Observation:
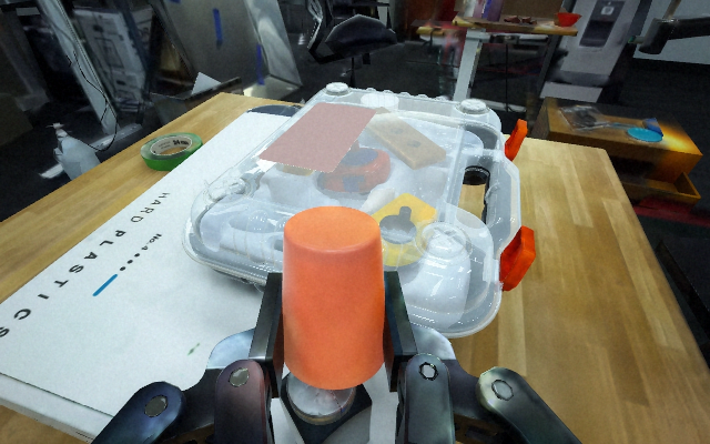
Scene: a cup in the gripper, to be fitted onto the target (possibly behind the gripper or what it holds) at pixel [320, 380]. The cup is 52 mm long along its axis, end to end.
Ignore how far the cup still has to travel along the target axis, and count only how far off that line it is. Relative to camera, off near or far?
Far
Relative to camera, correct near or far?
Near
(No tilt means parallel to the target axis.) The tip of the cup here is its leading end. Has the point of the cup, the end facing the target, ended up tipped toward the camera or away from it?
Toward the camera
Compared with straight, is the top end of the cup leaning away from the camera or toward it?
Away
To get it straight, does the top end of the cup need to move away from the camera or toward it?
Toward
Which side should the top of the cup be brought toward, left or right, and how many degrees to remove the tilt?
Left, 2.6°
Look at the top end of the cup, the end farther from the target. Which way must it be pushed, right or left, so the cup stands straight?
Left
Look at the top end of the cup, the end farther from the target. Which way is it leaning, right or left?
Right
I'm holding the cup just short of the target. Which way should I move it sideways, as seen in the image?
Left.
